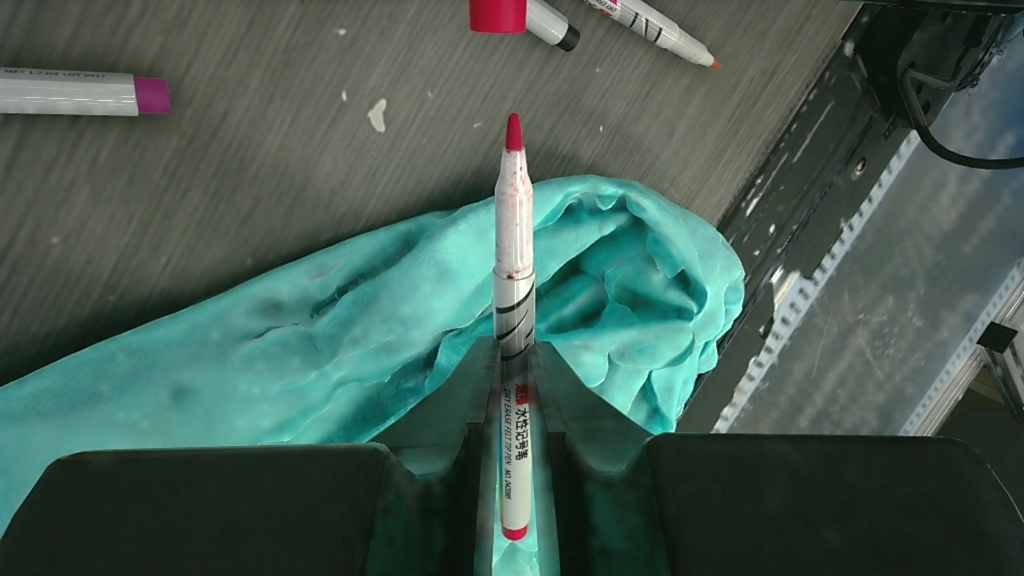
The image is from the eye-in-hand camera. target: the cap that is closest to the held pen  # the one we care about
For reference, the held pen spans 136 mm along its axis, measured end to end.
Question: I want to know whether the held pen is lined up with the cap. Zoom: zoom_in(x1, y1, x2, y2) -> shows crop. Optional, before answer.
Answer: zoom_in(370, 10, 680, 320)
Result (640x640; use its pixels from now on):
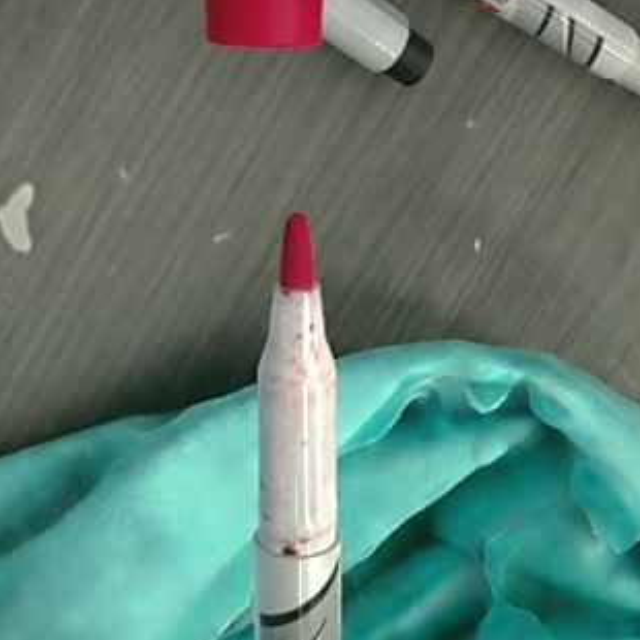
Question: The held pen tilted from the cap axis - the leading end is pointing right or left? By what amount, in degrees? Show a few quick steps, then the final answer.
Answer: Leading end at x=296, y=212
30 mm back along its center line: x=297, y=488
If it were straight, that would be at x=292, y=497
The difference has a component of 5.2 px right
At about 9.17 px/mm, that's 5.2 / 9.17 = 0.6 mm
Its tail end leans asin(0.6 / 30) = 1° that way, so its leading end points left
So: Left, 1°
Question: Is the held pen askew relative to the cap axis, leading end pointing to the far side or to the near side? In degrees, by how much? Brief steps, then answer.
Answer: Leading end at x=296, y=212
30 mm back along its center line: x=297, y=488
If it were straight, that would be at x=292, y=497
The difference has a component of 8.5 px to the far side
At about 3.84 px/mm, that's 8.5 / 3.84 = 2.2 mm
Its tail end leans asin(2.2 / 30) = 4° that way, so its leading end points to the near side
So: Near side, 4°
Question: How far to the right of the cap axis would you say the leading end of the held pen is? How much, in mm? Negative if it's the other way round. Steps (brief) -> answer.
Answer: Leading end at x=296, y=212, cap at x=263, y=43
Gap along the axis ≈ 14.5 mm
Pushed straight in, it lands at x=299, y=47
Its miss has a component of 35.7 px right
Scale that way ≈ 10.94 px/mm
Offset = 35.7 / 10.94 = 3.3 mm
So: 3.3
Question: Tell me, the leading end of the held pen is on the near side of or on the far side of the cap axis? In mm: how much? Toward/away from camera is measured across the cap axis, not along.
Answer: Unclear from this view: somewhere between 10.0 mm to the near side and 0.0 mm. I'd look again from closer, or from another side.
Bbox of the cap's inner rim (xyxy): [215, 39, 312, 47]
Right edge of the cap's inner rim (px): x=312, y=43
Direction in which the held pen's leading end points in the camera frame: [0.00, -0.84, -0.54]
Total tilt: 4°
